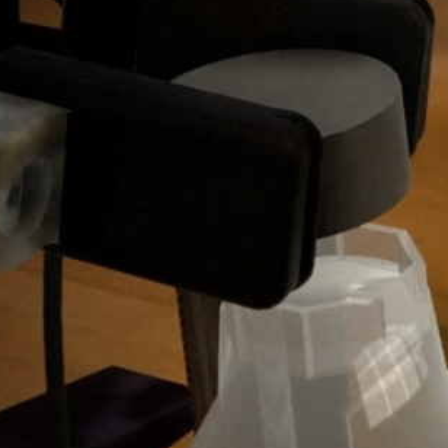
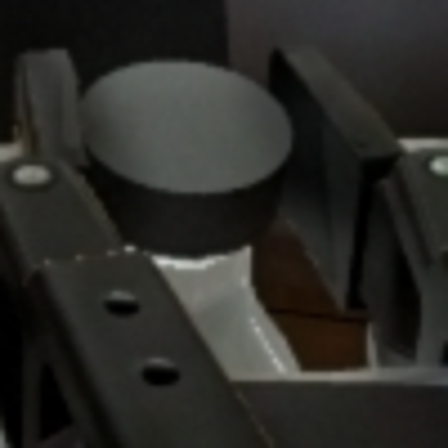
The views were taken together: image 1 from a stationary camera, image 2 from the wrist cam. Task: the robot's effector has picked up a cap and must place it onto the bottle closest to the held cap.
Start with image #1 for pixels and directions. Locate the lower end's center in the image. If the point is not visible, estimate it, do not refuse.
(285, 190)
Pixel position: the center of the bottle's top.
(321, 263)
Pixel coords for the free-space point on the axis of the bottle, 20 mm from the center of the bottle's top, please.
(306, 108)
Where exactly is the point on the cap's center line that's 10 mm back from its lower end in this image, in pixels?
(274, 112)
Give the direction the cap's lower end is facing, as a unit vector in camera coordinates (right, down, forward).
[0.06, 0.91, 0.41]
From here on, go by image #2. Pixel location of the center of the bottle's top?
(171, 214)
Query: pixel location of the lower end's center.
(175, 186)
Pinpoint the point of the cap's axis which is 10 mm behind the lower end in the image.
(181, 132)
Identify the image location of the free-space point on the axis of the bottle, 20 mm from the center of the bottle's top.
(181, 107)
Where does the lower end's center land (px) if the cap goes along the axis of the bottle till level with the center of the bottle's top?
(170, 231)
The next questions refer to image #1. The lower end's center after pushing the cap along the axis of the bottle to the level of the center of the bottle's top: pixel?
(292, 257)
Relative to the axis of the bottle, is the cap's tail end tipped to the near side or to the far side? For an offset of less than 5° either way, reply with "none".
none
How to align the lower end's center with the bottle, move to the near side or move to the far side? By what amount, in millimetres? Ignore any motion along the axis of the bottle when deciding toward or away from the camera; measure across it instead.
2.4 mm to the near side
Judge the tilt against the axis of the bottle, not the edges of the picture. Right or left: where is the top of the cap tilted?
left
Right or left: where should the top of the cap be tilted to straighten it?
right
